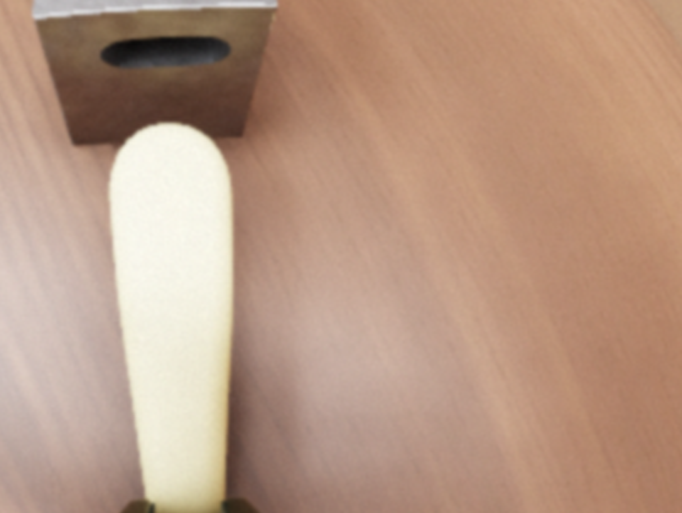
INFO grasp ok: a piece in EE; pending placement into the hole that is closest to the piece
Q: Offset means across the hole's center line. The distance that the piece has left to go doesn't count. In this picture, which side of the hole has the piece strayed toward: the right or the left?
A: It has strayed toward the left.
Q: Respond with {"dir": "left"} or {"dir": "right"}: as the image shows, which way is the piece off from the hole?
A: {"dir": "left"}
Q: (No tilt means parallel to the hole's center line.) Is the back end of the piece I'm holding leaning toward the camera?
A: No.
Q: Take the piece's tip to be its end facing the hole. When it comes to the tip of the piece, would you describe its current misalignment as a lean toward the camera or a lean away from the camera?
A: Toward
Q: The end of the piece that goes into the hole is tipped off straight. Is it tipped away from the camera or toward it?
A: toward
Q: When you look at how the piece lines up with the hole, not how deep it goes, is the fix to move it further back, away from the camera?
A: No
